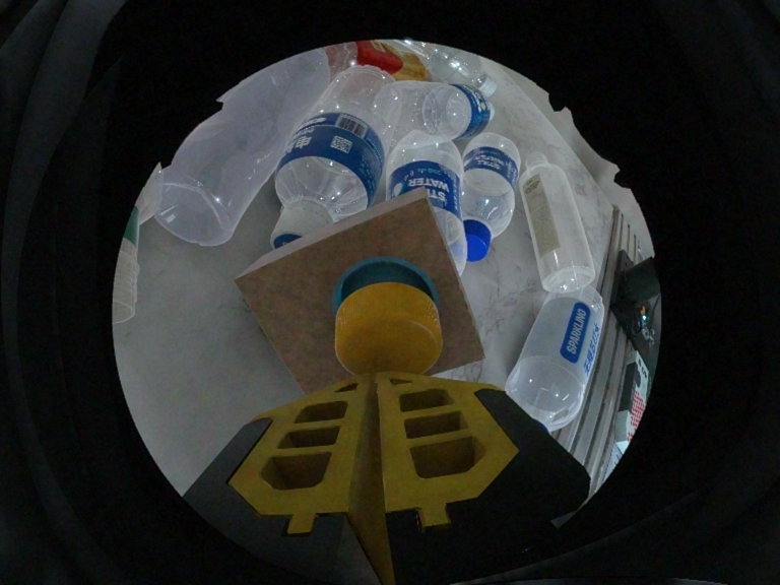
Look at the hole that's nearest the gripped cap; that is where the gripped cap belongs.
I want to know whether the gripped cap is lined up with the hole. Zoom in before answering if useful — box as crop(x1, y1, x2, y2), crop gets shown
crop(310, 240, 520, 450)
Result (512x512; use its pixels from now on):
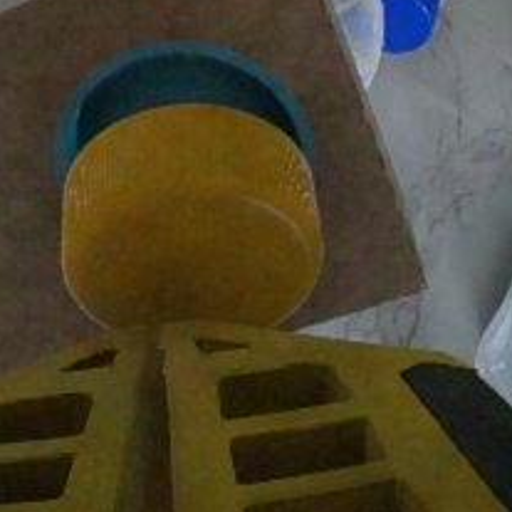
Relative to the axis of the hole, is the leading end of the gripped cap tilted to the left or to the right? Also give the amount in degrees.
left, 9.6°
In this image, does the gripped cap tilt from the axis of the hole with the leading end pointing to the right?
no
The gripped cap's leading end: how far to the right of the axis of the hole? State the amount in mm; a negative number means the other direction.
2
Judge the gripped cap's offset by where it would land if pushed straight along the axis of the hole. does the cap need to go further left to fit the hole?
yes
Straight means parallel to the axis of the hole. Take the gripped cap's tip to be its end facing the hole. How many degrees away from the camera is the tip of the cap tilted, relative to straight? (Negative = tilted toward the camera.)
-13.2°
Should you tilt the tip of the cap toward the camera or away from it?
away
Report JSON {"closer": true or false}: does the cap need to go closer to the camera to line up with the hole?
{"closer": false}
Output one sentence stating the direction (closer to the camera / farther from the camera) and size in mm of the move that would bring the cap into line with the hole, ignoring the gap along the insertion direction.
Move it 2 mm farther from the camera.
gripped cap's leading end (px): (189, 202)
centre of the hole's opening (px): (183, 166)
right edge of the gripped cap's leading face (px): (309, 210)
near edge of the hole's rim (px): (203, 55)
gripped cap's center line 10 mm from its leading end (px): (193, 263)
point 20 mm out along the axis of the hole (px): (167, 243)
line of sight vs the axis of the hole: 27.3°
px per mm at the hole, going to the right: 7.3
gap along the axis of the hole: 14 mm
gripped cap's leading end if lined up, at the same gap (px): (173, 216)
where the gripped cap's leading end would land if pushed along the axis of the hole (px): (197, 153)
